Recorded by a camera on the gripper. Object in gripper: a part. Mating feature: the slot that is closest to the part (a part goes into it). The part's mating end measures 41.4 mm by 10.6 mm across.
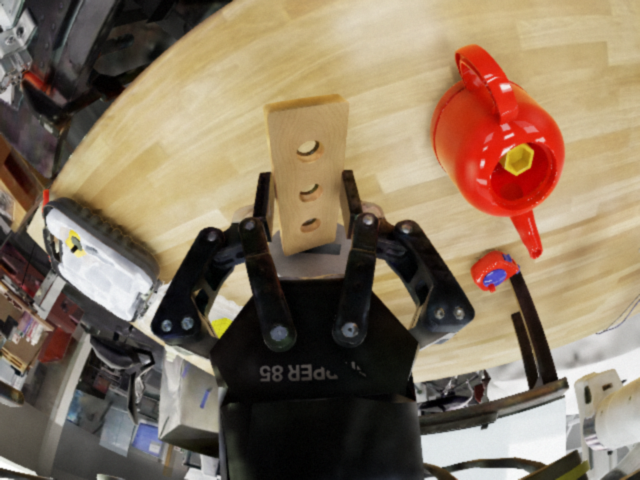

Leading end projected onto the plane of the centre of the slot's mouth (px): (309, 248)
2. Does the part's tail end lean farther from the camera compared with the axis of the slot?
No
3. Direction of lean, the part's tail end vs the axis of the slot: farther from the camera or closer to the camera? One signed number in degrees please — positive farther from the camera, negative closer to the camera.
-8
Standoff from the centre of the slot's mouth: 4 mm
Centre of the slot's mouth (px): (313, 247)
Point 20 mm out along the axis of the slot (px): (313, 228)
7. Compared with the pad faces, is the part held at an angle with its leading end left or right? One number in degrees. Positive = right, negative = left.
0
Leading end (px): (309, 244)
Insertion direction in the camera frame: [-0.01, 0.71, 0.71]
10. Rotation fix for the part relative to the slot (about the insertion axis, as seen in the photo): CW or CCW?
CW
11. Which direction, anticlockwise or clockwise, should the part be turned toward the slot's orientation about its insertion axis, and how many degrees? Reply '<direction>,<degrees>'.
clockwise,27
